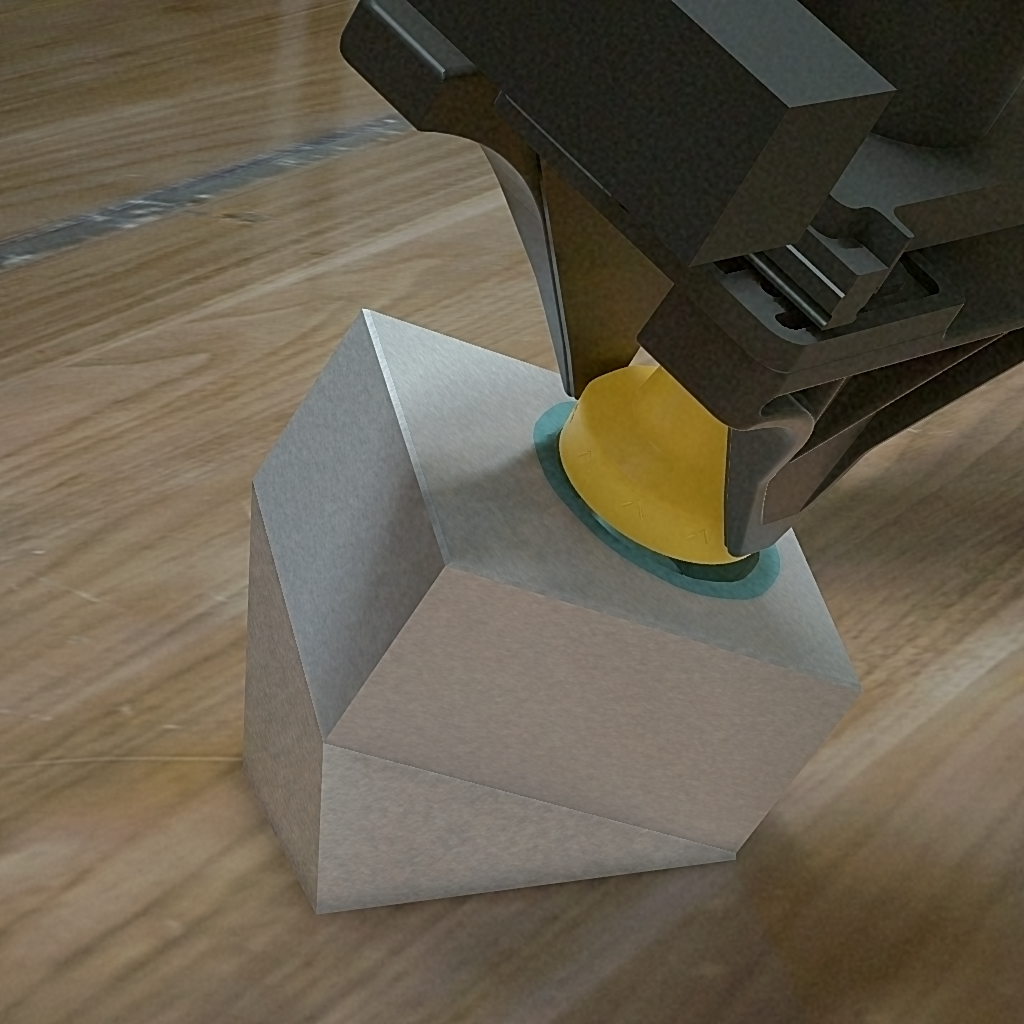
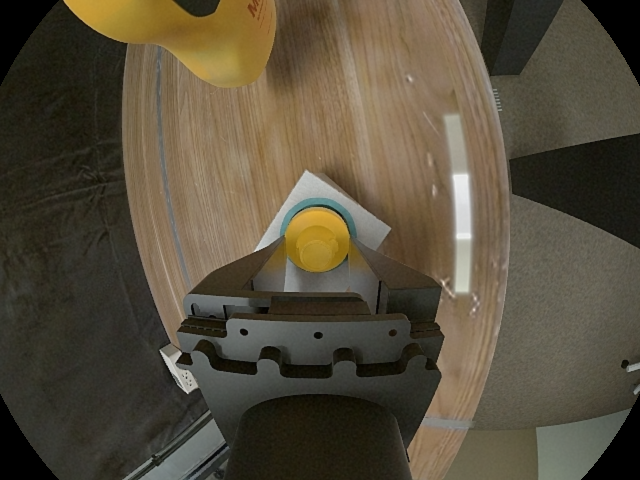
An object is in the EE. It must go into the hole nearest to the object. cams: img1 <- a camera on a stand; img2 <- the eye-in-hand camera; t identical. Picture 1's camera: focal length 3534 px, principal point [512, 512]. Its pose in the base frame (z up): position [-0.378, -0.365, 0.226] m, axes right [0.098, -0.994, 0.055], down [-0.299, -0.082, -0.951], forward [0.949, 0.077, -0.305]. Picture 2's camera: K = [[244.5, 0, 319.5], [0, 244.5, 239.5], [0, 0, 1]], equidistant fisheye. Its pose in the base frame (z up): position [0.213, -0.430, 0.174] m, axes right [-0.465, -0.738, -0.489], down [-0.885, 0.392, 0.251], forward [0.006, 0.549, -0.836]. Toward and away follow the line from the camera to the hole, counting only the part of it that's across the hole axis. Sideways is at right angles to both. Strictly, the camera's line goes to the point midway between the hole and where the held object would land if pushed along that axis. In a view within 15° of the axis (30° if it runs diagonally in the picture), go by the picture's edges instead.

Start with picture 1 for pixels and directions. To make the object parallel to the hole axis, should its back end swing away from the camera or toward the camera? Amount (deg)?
away, 7°
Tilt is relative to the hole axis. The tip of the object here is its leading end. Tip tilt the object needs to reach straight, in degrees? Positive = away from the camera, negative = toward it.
-7°
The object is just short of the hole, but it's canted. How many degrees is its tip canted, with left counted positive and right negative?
-4°
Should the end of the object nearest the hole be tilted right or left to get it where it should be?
left
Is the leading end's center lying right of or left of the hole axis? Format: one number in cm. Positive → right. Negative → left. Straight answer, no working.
-0.08
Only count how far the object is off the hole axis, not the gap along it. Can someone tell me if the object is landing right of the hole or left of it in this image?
It's landing left of it.
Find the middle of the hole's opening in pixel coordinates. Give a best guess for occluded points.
[657, 498]
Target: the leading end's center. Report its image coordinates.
[663, 483]
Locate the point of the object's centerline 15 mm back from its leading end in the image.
[700, 421]
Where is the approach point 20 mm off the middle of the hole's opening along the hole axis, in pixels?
[717, 415]
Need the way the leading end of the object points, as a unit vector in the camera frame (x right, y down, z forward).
[-0.40, 0.71, 0.58]
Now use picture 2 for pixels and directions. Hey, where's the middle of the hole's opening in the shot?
[318, 236]
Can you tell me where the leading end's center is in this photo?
[317, 237]
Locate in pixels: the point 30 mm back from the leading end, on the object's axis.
[316, 255]
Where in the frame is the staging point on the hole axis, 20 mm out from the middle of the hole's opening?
[318, 242]
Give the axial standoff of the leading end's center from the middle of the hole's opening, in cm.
0.32 cm
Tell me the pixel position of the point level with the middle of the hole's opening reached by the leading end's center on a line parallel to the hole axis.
[317, 236]
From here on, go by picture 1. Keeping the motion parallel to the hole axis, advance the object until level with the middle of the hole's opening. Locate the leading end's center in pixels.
[653, 496]
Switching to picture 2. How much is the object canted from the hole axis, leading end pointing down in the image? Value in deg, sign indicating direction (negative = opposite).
-8
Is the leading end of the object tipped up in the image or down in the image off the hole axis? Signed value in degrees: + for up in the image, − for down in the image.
8
